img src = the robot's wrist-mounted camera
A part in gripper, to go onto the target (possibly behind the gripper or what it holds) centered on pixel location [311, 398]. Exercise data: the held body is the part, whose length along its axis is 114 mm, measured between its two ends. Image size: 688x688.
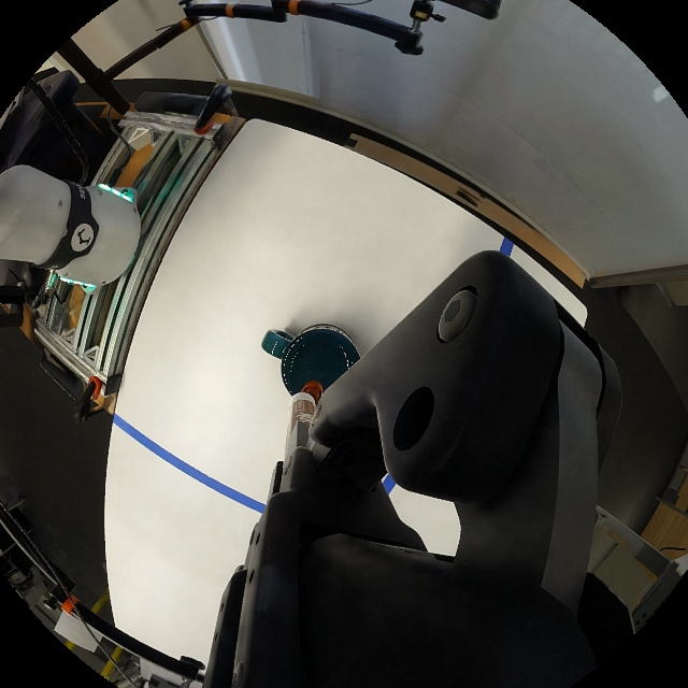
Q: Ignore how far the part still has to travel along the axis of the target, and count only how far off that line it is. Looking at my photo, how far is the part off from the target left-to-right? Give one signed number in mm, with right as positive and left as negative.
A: -4.9 mm
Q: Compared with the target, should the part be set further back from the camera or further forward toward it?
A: Further forward
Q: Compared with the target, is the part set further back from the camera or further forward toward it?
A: Further back
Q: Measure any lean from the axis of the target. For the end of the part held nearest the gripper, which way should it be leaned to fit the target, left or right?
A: left
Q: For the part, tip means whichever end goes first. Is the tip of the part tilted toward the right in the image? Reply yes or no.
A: no
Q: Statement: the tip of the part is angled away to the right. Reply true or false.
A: false
